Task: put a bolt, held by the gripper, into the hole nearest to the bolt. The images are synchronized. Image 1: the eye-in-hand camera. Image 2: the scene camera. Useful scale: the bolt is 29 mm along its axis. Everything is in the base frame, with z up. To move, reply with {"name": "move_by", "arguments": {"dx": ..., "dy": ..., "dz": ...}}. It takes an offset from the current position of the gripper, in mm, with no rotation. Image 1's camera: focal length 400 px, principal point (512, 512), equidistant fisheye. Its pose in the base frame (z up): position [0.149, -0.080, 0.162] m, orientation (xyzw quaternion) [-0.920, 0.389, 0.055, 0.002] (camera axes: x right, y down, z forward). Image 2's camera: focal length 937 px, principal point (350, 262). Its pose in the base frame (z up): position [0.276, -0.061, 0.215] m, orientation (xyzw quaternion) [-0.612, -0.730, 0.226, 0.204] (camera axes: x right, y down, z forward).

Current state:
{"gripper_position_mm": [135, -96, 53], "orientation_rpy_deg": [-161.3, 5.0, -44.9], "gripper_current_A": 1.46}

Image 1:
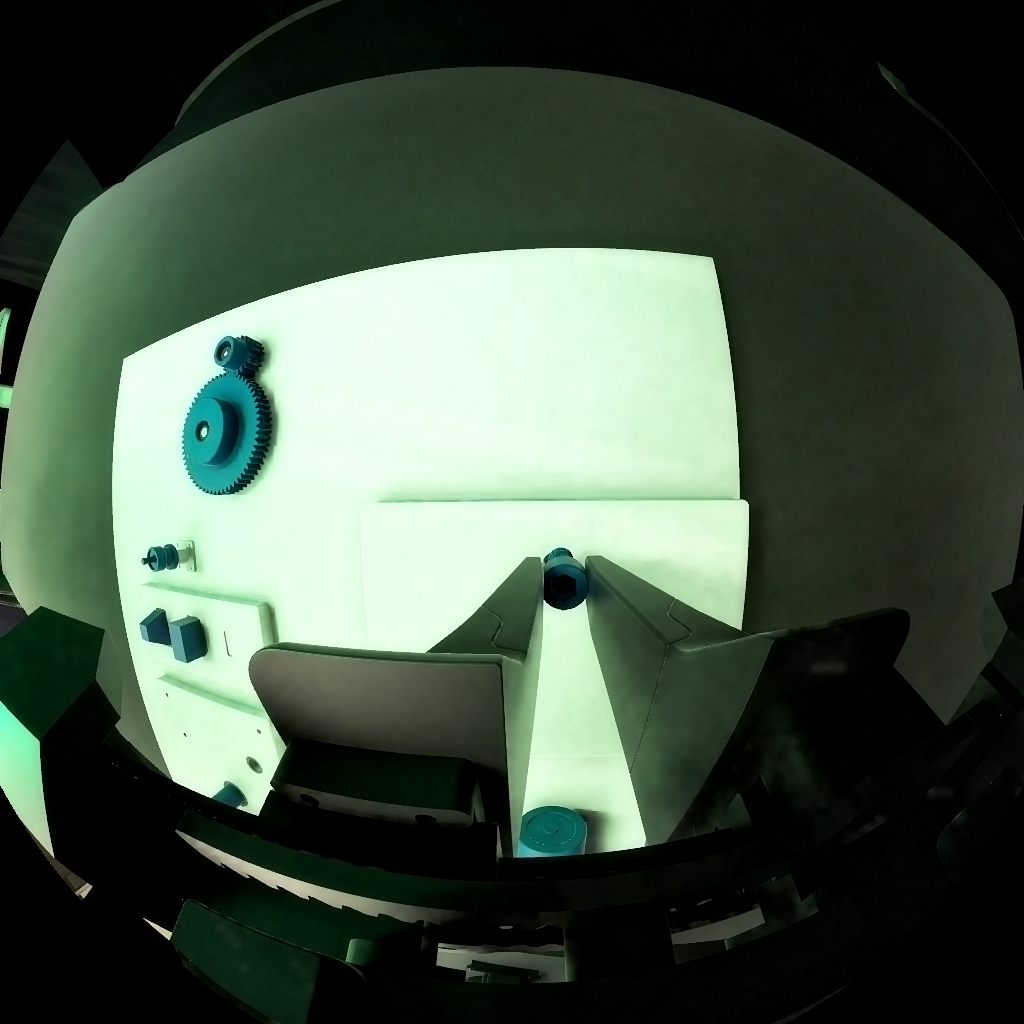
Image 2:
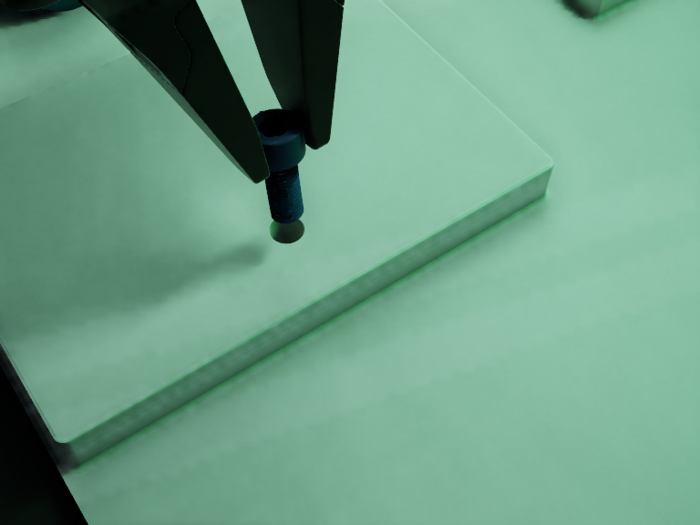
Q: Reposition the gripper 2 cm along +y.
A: {"name": "move_by", "arguments": {"dx": 0, "dy": 20, "dz": 0}}
